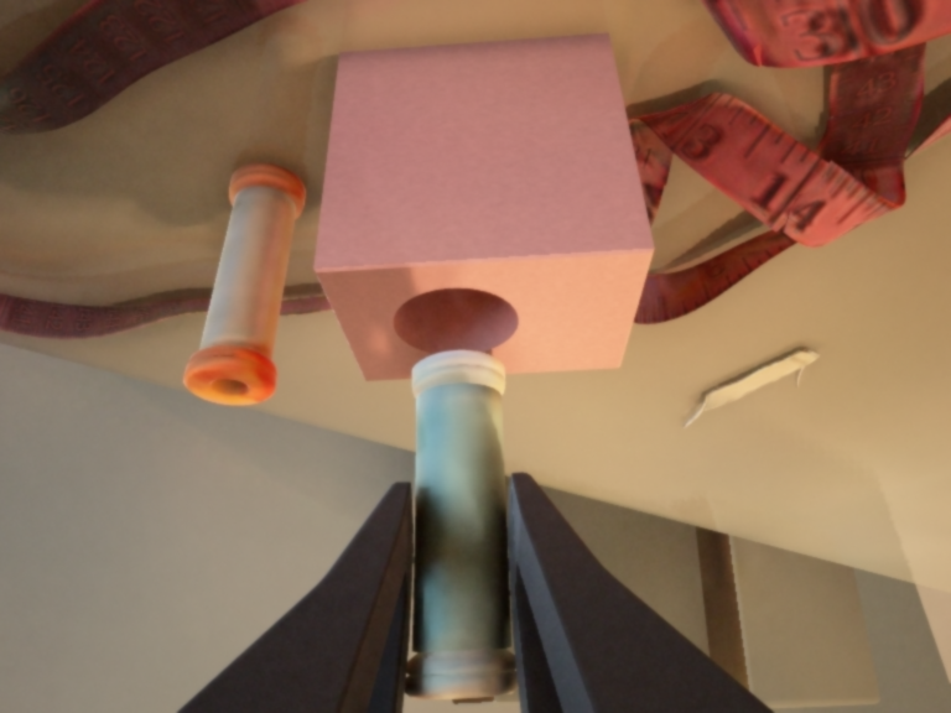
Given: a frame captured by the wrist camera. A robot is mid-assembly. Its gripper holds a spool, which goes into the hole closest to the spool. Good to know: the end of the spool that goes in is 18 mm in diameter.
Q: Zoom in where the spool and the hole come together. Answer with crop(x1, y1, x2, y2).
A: crop(150, 193, 670, 713)
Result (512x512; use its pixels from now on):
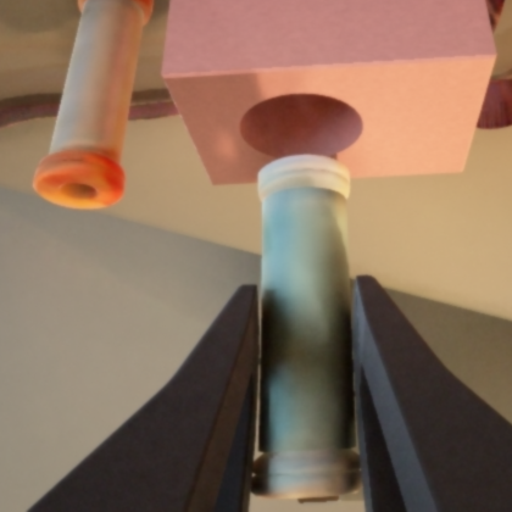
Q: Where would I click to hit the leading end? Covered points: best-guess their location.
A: (303, 171)
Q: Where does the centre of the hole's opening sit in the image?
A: (301, 129)
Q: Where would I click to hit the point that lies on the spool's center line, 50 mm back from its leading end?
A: (307, 448)
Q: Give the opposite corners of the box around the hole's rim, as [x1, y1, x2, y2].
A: [239, 93, 363, 159]
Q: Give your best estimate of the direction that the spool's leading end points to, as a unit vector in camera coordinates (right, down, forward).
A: [-0.02, -0.91, 0.41]
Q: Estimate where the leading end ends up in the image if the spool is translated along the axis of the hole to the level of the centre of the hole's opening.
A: (303, 153)
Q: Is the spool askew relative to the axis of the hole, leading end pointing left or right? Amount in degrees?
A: 0°
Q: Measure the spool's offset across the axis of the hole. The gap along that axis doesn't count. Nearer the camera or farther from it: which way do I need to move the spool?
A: Nearer the camera.
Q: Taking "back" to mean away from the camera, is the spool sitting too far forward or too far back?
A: too far back
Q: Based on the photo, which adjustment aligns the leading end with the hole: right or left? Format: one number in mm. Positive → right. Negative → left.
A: -0.3
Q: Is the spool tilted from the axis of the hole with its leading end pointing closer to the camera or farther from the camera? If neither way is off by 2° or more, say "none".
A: closer
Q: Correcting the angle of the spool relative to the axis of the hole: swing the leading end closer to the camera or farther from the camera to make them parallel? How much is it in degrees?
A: farther, 5°
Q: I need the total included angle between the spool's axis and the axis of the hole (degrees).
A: 5°
